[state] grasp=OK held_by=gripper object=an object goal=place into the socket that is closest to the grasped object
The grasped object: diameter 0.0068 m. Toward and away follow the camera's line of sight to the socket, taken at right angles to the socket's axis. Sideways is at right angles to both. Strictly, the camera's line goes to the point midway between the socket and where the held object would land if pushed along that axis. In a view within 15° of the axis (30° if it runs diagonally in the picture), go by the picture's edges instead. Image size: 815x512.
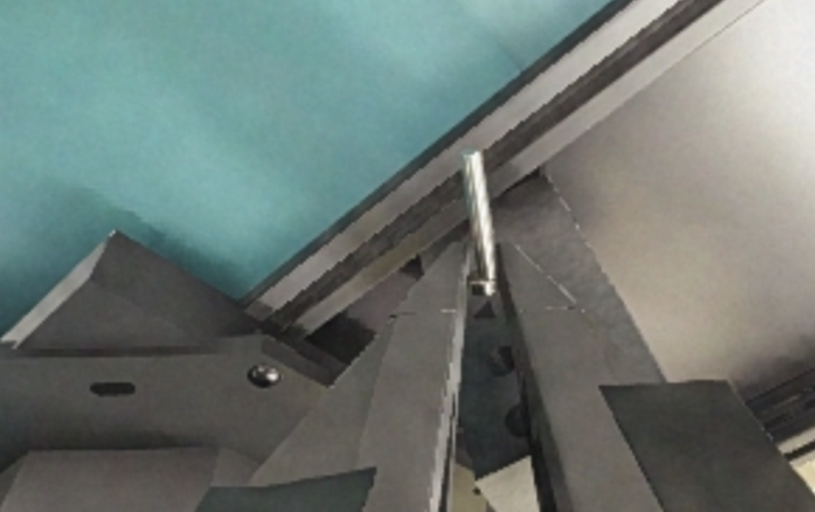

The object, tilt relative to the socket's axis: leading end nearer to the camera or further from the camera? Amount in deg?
15° nearer
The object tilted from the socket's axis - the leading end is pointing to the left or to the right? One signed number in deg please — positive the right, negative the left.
-19
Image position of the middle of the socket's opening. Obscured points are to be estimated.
(502, 361)
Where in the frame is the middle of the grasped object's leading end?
(484, 288)
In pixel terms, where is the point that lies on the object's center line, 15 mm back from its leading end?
(473, 217)
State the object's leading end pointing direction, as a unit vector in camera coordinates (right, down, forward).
[0.14, 0.96, 0.25]
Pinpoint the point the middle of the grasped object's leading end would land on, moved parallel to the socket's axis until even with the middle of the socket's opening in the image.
(521, 353)
